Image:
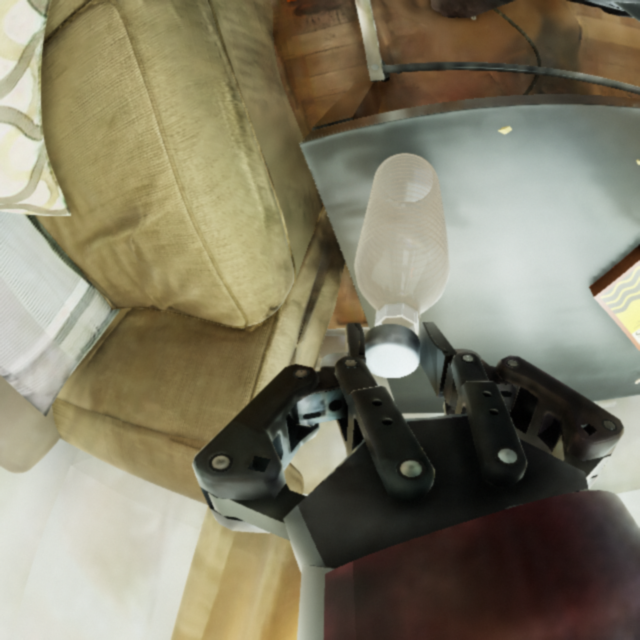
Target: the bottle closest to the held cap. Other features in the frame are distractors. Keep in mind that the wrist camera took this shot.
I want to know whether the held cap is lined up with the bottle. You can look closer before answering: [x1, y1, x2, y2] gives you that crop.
[330, 280, 430, 380]
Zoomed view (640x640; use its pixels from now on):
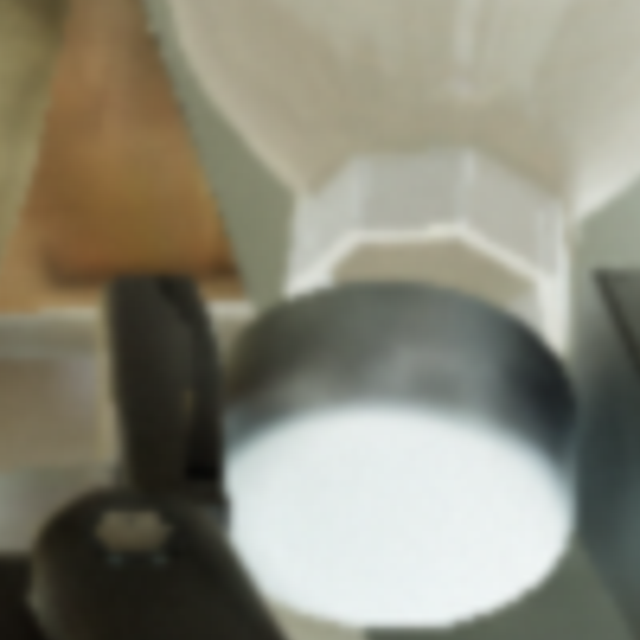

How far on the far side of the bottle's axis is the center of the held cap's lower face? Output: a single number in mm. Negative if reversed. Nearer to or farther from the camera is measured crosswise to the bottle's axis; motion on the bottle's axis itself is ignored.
0

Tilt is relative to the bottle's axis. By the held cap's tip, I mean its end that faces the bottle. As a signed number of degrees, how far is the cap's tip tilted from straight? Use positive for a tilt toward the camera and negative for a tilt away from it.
-2.6°

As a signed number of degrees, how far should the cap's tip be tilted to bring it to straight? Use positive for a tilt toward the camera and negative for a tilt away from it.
+2.6°
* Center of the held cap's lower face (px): [394, 403]
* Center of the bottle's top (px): [426, 321]
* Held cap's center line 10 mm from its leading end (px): [384, 498]
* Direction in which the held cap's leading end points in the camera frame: [0.21, -0.71, 0.68]
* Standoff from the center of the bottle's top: 9 mm
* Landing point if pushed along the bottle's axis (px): [402, 320]
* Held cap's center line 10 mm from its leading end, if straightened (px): [383, 501]
